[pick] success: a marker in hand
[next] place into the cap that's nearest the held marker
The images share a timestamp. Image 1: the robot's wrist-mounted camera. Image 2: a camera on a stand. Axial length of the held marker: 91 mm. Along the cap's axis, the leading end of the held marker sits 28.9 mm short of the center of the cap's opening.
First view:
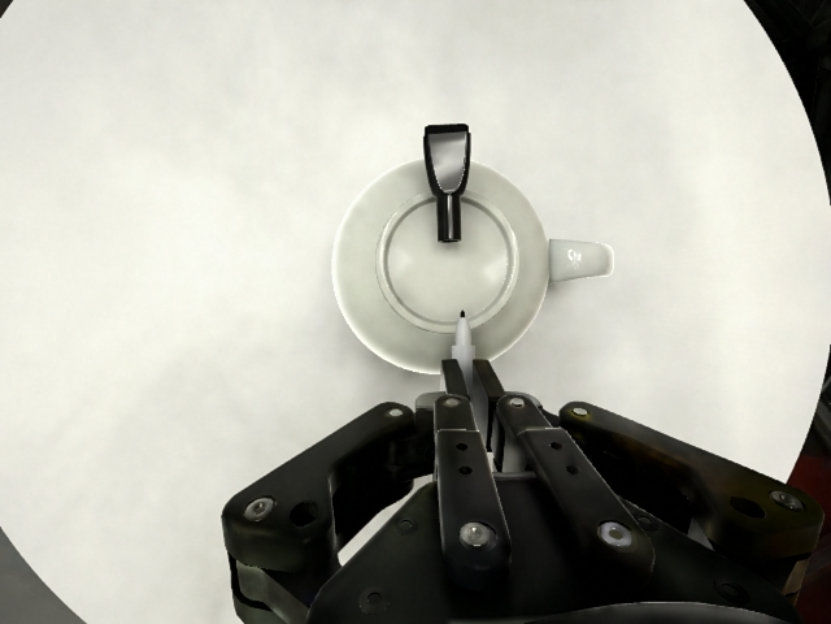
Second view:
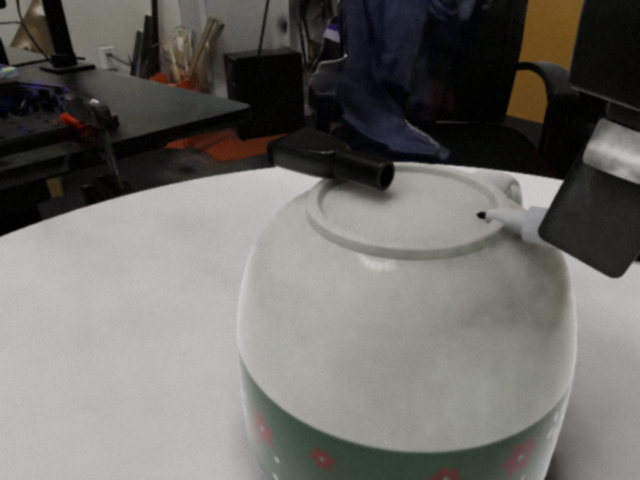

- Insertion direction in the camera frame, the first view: [-0.04, -1.00, -0.05]
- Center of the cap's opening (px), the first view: x=449, y=241
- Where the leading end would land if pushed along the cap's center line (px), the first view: x=460, y=242
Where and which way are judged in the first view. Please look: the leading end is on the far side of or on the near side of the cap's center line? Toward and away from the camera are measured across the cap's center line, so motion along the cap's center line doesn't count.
Far side
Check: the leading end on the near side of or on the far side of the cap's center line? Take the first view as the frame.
Far side
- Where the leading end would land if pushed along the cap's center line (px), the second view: x=395, y=189
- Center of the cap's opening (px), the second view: x=386, y=175
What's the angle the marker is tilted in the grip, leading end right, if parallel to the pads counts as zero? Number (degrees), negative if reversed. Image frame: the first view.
0
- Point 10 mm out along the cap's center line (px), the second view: x=413, y=183
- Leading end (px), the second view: x=475, y=214
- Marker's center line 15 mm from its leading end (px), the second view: x=525, y=223
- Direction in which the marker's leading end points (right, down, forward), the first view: [0.00, -1.00, 0.10]
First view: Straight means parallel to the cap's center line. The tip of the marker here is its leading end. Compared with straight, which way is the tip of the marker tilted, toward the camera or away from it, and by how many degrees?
Away from the camera, 8°
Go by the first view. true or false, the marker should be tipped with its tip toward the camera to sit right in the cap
true
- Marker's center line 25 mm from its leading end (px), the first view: x=463, y=366
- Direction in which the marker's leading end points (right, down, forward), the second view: [-0.71, -0.20, 0.67]
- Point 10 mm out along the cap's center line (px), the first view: x=450, y=265
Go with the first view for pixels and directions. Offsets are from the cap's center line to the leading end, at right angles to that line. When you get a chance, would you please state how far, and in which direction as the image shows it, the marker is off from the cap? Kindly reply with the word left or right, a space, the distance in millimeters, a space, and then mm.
right 5 mm
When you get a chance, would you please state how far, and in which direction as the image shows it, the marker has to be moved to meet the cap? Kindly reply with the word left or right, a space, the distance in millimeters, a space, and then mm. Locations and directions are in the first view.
left 5 mm
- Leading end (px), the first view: x=462, y=309
